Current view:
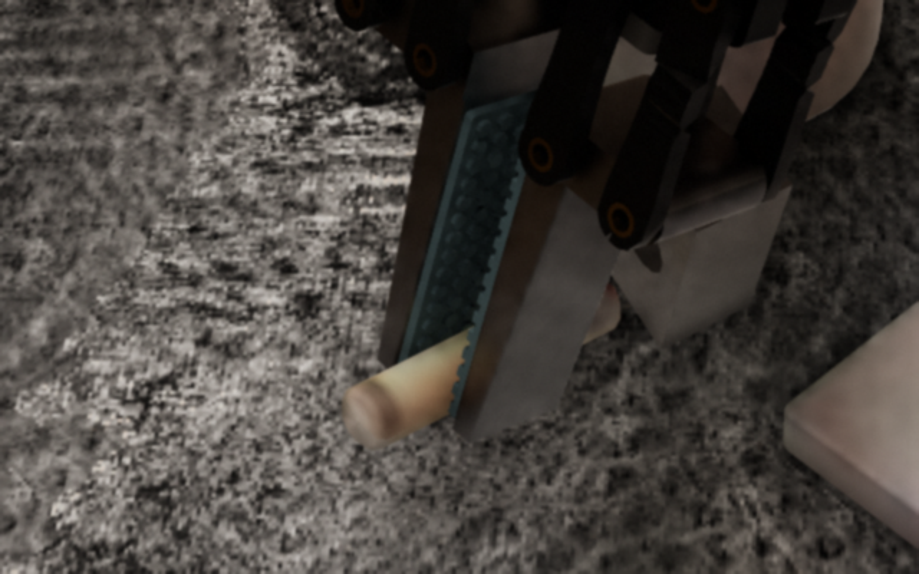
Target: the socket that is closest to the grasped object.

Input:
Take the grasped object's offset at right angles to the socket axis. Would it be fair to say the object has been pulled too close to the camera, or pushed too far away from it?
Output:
pushed
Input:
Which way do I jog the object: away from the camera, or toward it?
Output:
toward
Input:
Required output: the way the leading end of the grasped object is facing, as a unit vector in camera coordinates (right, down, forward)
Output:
[0.76, -0.37, 0.54]
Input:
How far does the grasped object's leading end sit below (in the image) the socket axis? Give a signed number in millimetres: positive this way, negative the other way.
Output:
+6.6
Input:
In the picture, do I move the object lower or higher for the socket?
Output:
Move it higher in the picture.
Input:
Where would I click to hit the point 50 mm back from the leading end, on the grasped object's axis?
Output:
(407, 396)
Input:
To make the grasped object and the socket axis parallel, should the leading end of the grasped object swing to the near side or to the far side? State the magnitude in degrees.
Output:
Near side, 16°
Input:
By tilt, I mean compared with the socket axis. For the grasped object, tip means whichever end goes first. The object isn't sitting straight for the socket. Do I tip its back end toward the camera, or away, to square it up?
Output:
Away
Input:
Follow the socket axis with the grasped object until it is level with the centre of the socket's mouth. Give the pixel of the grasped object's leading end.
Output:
(651, 273)
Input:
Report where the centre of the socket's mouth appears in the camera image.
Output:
(642, 240)
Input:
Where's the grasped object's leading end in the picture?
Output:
(603, 297)
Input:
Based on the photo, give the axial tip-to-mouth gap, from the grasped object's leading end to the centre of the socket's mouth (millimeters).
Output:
11.3 mm
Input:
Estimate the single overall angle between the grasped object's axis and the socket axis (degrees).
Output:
16°
